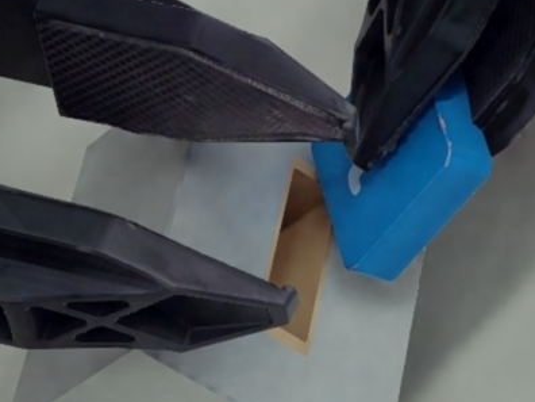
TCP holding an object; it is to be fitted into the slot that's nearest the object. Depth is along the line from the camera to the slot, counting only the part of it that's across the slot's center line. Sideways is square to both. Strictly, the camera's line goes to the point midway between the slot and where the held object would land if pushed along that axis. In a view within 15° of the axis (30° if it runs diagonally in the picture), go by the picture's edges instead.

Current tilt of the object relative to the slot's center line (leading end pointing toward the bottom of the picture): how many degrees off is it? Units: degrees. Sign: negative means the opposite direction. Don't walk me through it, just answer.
13
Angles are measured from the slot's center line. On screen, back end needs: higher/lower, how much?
Lower, 13°
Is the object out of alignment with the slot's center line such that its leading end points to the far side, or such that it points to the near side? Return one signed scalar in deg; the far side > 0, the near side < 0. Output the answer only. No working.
-9
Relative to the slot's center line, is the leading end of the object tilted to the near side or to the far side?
Near side
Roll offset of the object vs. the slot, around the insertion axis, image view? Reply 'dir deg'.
ccw 16
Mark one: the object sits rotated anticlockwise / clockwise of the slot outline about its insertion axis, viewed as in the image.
anticlockwise
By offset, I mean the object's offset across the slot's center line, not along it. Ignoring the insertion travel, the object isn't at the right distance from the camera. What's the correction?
Bring it closer to the camera.
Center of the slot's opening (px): (300, 253)
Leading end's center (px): (347, 213)
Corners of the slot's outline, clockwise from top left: (294, 167), (337, 194), (306, 343), (260, 316)
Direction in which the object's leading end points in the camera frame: [-0.57, 0.61, 0.55]
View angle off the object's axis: 57°
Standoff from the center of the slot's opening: 3.9 mm
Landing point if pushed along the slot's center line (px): (333, 222)
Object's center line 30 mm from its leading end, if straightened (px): (457, 142)
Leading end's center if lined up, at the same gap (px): (313, 244)
